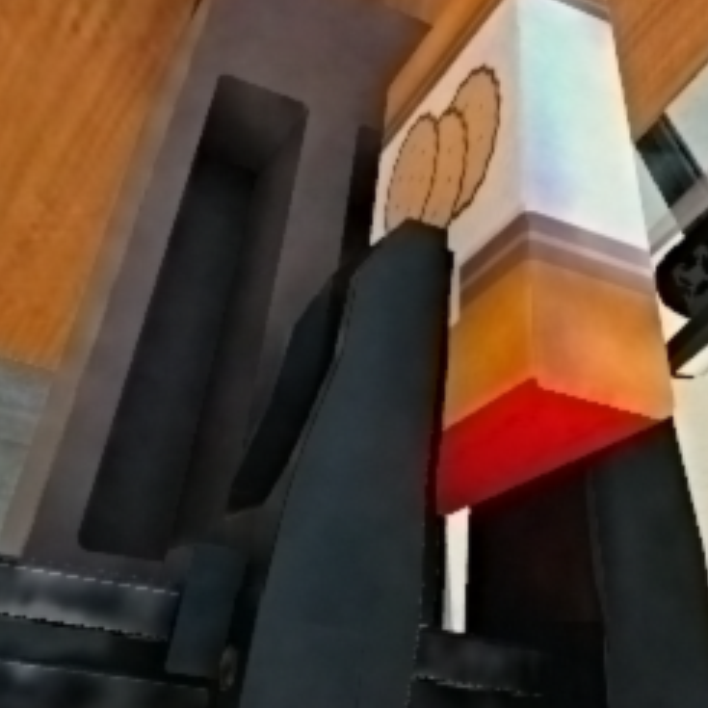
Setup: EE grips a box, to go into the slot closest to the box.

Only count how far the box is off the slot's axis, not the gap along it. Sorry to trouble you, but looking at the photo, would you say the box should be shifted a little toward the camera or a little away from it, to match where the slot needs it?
toward
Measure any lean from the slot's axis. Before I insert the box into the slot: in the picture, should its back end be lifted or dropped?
Dropped
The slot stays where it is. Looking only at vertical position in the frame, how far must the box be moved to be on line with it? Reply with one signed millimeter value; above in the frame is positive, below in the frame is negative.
-5 mm
